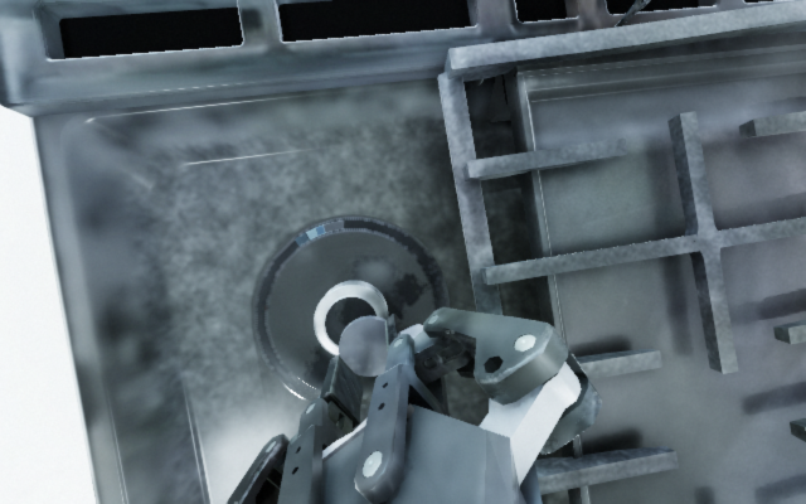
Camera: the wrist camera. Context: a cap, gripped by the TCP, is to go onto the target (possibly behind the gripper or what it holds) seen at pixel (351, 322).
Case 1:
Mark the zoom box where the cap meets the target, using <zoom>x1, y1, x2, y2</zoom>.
<zoom>310, 270, 480, 440</zoom>
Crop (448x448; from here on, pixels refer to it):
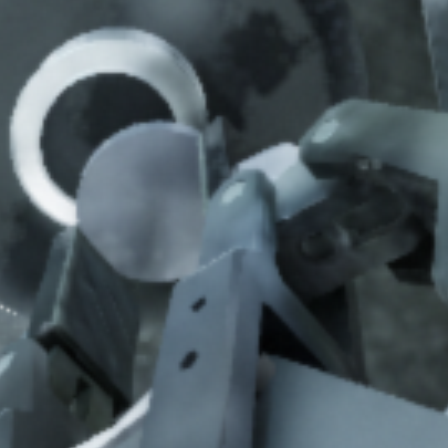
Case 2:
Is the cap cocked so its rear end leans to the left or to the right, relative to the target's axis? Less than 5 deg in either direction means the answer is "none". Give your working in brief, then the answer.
Leading end at (158, 195)
10 mm back along its center line: (158, 217)
If it were straight, that would be at (158, 209)
The difference has a component of 0.1 px to the left
At about 4.87 px/mm, that's 0.1 / 4.87 = 0.0 mm
Its rear end leans asin(0.0 / 10) = 0° that way
Final answer: none
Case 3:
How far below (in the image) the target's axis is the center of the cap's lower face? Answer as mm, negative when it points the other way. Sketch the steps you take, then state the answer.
Leading end at (158, 195), target at (109, 139)
Gap along the axis ≈ 4.9 mm
Pushed straight on, it lands at (158, 189)
Its miss has a component of 51.8 px toward the bottom of the picture
Scale that way ≈ 4.48 px/mm
Offset = 51.8 / 4.48 = 11.6 mm
Final answer: 11.6
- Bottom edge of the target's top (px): (109, 212)
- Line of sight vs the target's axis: 12 deg
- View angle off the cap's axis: 25 deg
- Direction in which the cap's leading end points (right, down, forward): [-0.10, -0.15, 0.98]
